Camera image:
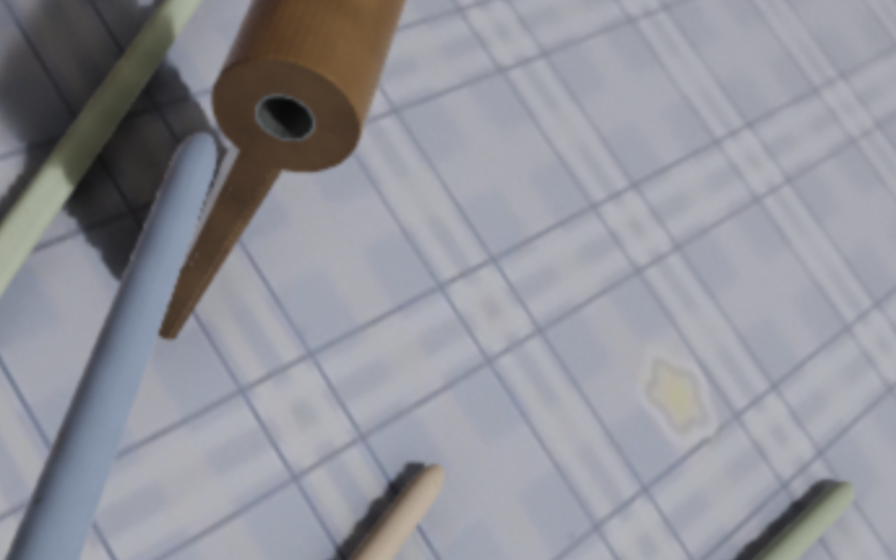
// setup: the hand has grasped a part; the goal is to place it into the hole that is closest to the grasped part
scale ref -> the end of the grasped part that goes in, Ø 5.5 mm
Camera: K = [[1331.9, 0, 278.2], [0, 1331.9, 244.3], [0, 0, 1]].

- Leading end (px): (204,136)
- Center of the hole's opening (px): (284,118)
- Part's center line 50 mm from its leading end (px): (93,425)
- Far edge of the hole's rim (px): (277,136)
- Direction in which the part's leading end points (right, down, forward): [0.16, -0.60, 0.78]
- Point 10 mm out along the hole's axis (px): (263,173)
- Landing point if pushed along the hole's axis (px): (224,91)
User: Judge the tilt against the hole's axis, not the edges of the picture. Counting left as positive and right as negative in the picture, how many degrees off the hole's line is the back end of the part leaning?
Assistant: -2°
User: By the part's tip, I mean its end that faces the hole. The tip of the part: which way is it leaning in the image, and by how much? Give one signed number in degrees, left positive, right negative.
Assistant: 2°
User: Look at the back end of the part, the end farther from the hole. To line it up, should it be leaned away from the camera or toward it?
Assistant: Away
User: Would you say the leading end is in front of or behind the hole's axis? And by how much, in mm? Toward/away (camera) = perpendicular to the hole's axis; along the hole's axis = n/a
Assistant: 0 mm
